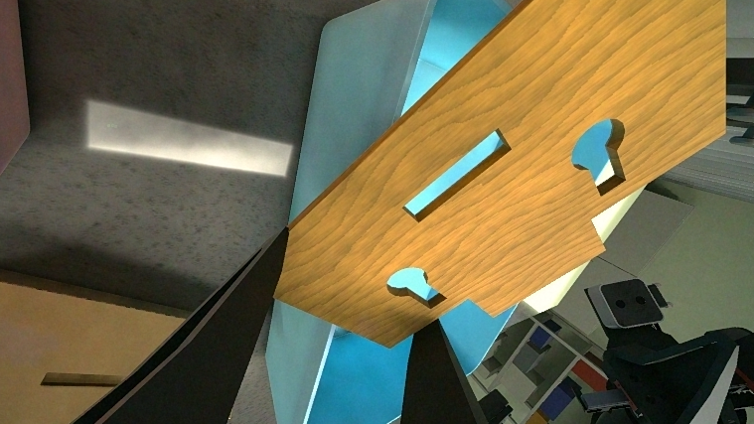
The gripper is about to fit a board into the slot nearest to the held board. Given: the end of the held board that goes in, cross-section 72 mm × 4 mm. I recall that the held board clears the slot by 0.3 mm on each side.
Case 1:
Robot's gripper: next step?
Tilt the board's rear end 14° toward the bottom of the picture and 3° further from the camera, pivoting on its leading end. Twist it 12° anticlockwise, as seen from its rear end. Move the board 2.7 mm nearer to the camera. Then slide it straight in.

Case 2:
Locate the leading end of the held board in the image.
[326, 317]

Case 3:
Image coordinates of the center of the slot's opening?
[142, 382]

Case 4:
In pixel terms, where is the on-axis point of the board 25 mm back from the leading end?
[376, 279]

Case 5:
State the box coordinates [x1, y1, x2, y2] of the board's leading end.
[236, 272, 389, 349]

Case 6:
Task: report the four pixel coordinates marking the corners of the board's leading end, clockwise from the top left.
[239, 272], [387, 340], [389, 349], [236, 282]

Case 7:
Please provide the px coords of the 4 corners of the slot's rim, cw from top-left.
[46, 372], [211, 379], [209, 388], [39, 385]

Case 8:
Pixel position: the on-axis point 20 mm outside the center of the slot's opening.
[166, 373]

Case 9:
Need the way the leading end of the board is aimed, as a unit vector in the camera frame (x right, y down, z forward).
[-0.73, 0.63, 0.29]

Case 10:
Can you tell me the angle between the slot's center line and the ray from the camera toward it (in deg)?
26°

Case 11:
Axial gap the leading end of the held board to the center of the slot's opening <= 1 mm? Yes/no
No

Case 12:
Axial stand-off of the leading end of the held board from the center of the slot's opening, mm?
114.2 mm

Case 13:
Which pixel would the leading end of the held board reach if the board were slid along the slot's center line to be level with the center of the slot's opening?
[149, 379]

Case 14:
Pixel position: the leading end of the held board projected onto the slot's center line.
[322, 319]
